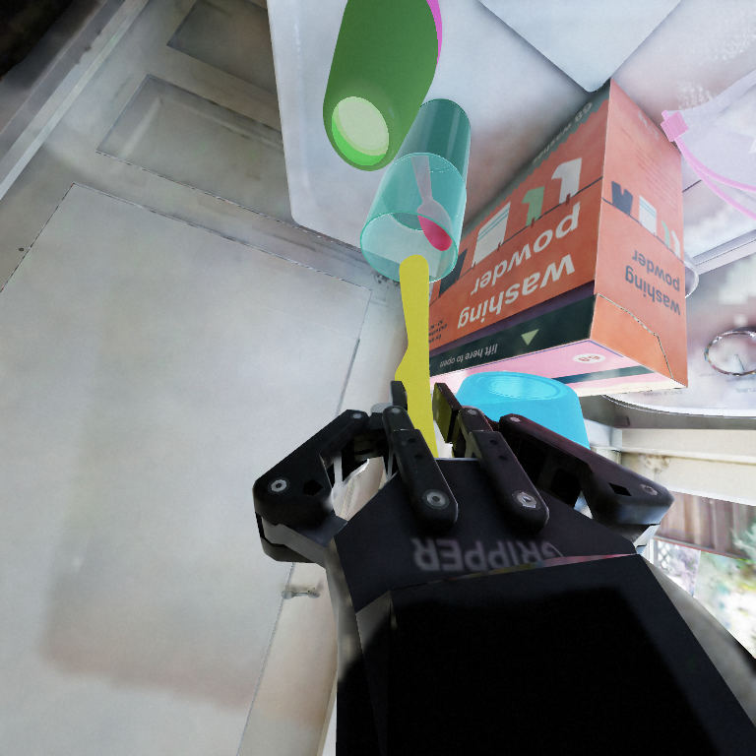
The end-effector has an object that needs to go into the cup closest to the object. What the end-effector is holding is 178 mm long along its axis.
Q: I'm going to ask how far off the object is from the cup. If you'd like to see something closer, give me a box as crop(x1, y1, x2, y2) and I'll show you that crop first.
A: crop(340, 150, 570, 380)
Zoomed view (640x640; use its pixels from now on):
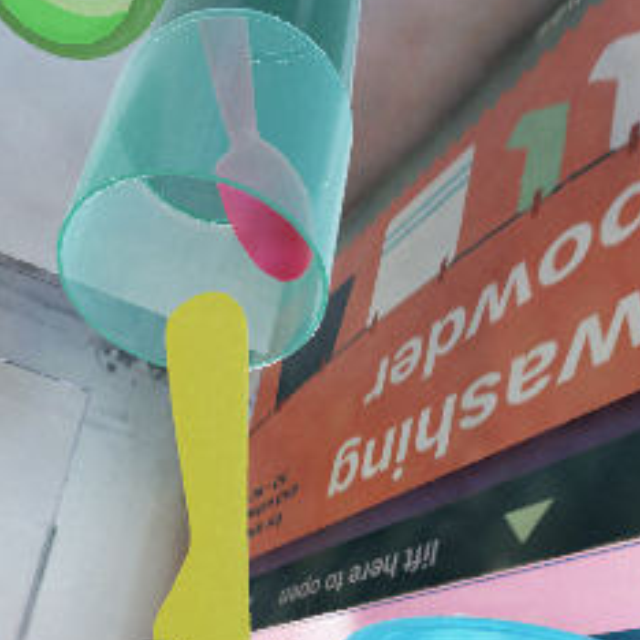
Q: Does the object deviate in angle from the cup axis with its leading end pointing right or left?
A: left
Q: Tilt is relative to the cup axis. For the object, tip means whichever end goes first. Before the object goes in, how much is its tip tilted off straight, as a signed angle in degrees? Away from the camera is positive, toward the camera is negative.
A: +11°
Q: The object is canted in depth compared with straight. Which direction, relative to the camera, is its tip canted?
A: Away from the camera
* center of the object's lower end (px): [209, 293]
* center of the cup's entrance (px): [187, 288]
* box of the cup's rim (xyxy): [61, 173, 322, 370]
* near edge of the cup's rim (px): [213, 178]
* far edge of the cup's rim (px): [169, 365]
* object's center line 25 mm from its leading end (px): [211, 353]
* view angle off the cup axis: 50°
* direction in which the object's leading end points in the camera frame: [0.04, -0.91, 0.41]
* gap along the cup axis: 2.0 mm
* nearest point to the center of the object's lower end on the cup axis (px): [186, 293]
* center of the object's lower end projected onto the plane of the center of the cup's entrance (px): [211, 288]
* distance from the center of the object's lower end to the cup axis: 7.6 mm
